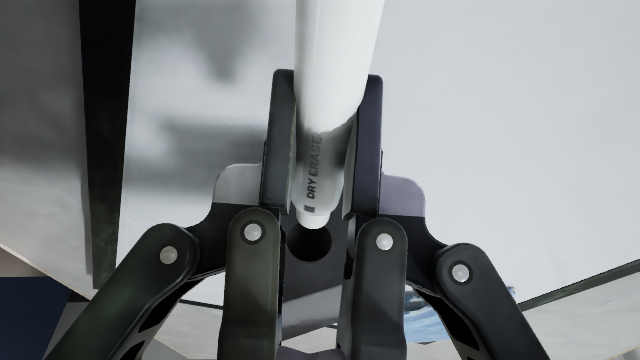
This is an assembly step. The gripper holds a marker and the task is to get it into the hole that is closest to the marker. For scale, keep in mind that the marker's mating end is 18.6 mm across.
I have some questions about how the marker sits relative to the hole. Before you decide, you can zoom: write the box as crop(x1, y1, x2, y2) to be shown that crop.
crop(170, 100, 410, 340)
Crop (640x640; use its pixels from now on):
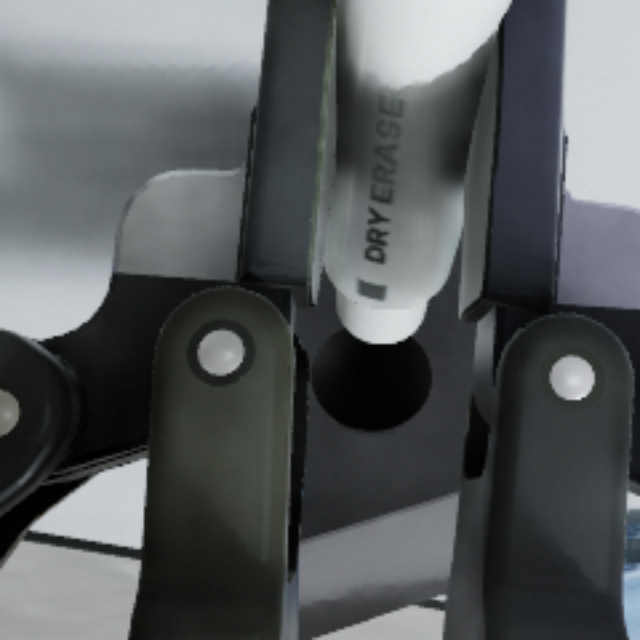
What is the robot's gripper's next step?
Shift the marker 1.9 mm away from the viewer. Then push it straight in.
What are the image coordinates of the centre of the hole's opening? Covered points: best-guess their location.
(371, 375)
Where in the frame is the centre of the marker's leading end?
(380, 308)
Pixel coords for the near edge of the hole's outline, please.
(366, 431)
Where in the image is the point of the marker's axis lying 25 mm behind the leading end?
(393, 208)
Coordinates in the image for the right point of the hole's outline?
(431, 380)
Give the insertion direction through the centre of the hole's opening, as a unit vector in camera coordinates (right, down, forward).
[-0.06, 0.60, 0.80]
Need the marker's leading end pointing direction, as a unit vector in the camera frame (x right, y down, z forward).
[-0.08, 0.59, 0.80]
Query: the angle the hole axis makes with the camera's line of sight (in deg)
28
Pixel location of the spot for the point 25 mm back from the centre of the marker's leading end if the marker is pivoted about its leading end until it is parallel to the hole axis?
(389, 207)
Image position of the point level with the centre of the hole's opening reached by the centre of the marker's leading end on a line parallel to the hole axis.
(373, 385)
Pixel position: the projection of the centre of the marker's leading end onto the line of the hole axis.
(378, 297)
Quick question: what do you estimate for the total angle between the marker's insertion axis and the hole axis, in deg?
1
